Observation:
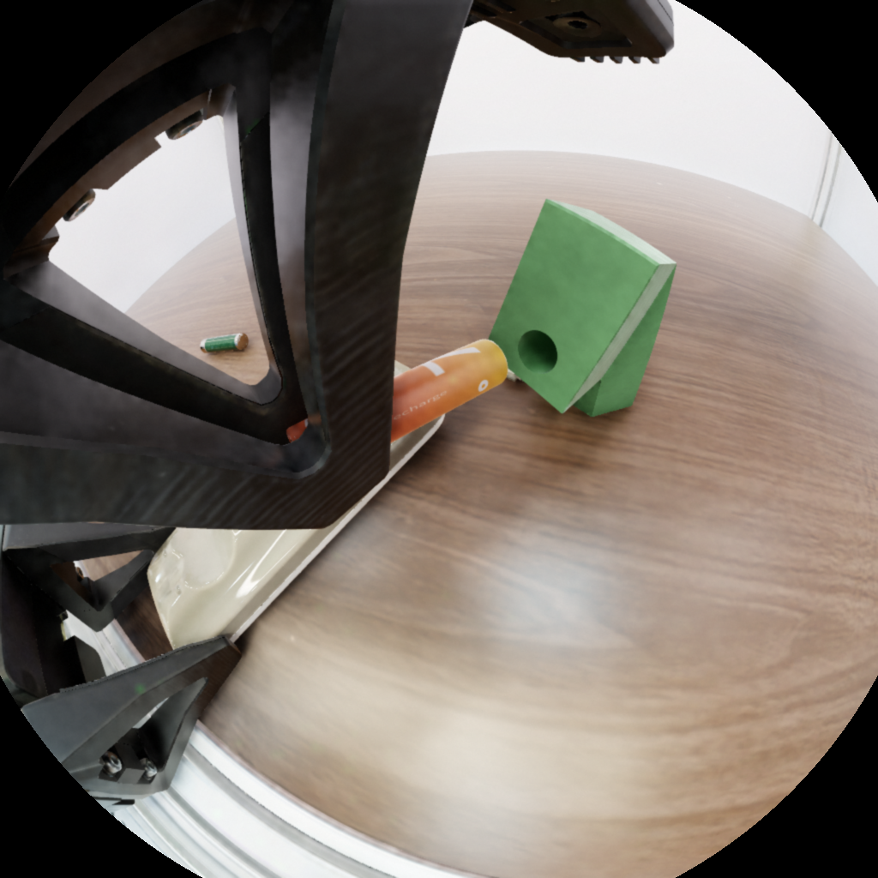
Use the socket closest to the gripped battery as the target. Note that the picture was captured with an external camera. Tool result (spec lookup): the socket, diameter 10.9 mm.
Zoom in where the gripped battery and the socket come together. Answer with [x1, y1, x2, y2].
[370, 250, 610, 490]
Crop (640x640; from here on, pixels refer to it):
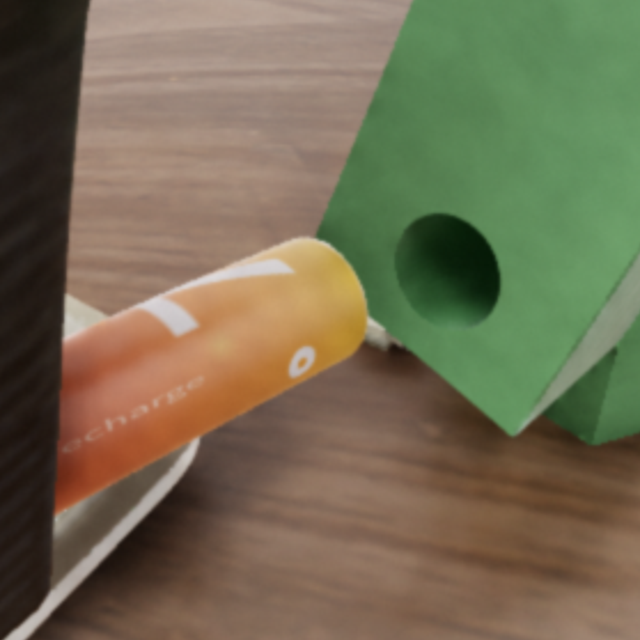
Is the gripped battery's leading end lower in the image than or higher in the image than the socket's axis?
higher
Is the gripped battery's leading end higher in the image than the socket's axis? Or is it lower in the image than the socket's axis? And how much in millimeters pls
higher, 2.8 mm
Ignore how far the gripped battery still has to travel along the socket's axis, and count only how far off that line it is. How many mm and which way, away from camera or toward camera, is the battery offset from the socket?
1.5 mm away from the camera.
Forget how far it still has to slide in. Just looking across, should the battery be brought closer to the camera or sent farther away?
closer
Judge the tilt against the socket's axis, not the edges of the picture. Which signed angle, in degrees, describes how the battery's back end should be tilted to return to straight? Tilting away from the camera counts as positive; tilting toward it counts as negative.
-9°
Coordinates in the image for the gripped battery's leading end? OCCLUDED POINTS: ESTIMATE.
(323, 296)
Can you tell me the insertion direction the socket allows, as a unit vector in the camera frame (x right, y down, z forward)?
[0.69, -0.44, 0.57]
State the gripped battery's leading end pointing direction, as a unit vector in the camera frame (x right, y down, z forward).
[0.78, -0.45, 0.43]
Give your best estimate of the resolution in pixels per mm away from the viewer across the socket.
9.1
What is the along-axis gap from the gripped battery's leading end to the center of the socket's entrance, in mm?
14.9 mm
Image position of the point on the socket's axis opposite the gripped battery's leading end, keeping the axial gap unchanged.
(352, 322)
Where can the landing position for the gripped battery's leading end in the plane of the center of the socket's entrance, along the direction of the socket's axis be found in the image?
(420, 251)
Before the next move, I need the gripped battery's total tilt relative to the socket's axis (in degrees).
9 deg
